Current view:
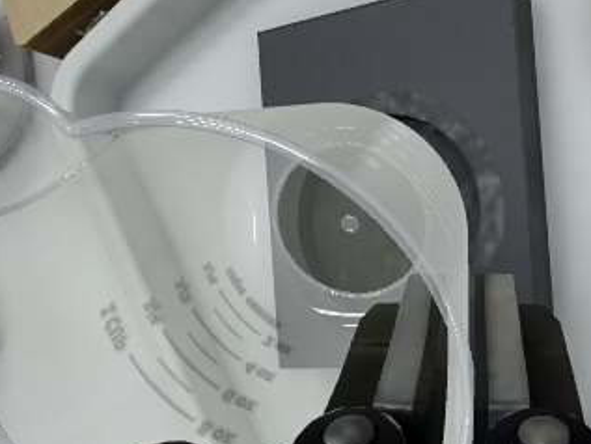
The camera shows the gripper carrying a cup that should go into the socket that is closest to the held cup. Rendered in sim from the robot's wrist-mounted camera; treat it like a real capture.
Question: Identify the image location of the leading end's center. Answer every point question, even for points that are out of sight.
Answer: (350, 222)
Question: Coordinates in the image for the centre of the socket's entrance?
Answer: (383, 217)
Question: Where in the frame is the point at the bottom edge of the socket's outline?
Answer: (372, 318)
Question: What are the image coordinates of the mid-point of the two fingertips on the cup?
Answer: (461, 324)
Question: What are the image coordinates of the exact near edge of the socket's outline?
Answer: (480, 227)
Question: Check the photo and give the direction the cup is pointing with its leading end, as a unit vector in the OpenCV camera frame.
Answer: [0.12, -0.36, 0.93]
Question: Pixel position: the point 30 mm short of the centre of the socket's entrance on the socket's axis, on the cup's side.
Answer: (339, 211)
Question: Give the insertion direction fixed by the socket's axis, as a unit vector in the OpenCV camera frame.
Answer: [0.37, -0.01, 0.93]
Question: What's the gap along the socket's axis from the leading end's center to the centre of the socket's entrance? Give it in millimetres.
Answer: 41.6 mm
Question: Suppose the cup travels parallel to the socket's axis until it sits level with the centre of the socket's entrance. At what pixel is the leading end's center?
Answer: (411, 228)
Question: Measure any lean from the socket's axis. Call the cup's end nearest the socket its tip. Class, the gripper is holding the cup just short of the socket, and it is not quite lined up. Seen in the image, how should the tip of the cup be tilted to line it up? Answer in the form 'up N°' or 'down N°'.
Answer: down 18.4°
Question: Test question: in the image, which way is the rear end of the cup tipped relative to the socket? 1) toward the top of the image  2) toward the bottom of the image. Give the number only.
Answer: 2
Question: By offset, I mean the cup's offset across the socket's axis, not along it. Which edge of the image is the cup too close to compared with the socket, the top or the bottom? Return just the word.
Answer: bottom
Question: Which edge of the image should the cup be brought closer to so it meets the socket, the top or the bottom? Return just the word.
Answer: top
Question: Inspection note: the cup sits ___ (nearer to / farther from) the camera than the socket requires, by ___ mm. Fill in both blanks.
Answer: Nearer to, 11.2 mm
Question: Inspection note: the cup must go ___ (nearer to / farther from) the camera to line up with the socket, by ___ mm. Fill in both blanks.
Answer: Farther from, 11.2 mm
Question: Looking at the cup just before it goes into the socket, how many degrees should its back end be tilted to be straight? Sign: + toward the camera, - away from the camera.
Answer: -16.4°
